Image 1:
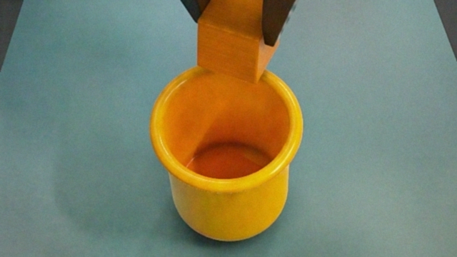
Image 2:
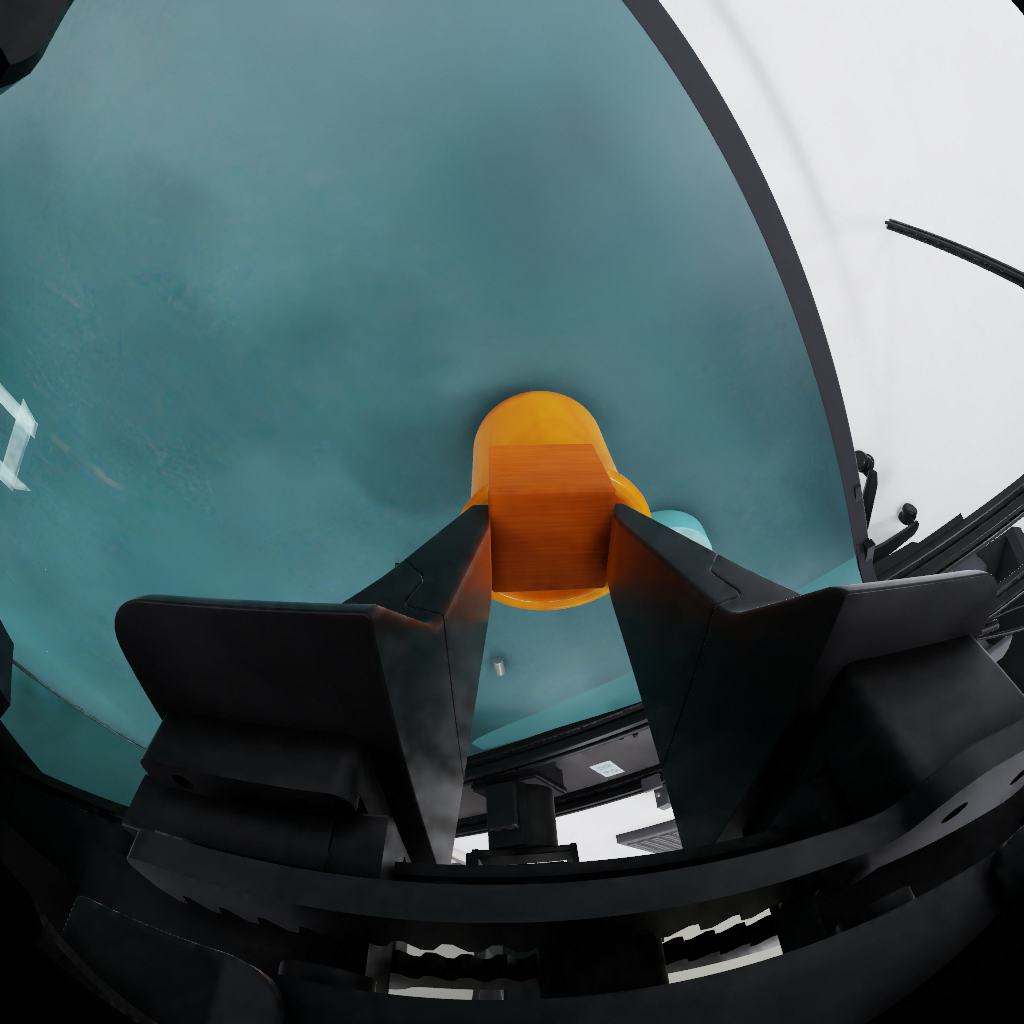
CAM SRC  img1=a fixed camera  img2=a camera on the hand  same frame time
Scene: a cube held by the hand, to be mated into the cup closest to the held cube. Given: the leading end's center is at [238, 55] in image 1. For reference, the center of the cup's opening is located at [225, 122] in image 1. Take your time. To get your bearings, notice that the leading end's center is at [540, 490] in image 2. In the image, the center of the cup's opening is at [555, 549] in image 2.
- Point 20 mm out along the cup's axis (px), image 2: [563, 601]
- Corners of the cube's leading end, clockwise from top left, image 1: [221, 25], [279, 44], [255, 86], [195, 66]
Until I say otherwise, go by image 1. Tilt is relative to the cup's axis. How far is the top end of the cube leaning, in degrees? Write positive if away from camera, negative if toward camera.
+10°
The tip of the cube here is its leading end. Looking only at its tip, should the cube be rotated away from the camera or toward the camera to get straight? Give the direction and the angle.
Away from the camera, 10°
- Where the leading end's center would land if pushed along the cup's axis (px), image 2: [538, 475]
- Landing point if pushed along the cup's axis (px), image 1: [238, 64]
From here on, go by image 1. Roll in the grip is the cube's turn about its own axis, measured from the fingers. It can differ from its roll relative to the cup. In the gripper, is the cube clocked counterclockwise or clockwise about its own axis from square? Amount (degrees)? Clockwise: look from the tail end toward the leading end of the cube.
0 degrees
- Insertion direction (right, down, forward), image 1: [0.03, 0.51, 0.86]
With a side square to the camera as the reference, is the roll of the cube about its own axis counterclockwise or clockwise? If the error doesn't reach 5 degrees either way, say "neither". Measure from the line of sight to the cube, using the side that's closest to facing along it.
Clockwise
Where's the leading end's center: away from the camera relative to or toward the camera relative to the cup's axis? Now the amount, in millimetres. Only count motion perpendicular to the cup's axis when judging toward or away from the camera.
Away, 27 mm
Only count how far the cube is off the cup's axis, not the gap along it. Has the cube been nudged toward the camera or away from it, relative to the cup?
Away from it
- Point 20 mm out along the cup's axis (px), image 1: [224, 94]
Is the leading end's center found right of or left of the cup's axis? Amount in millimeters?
Right, 6 mm
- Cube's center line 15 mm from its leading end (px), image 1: [239, 28]
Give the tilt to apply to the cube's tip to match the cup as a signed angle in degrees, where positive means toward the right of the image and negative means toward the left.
+4°
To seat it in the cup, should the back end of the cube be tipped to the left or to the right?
left
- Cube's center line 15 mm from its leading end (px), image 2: [546, 520]
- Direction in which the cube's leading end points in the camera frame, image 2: [-0.04, -0.48, 0.88]
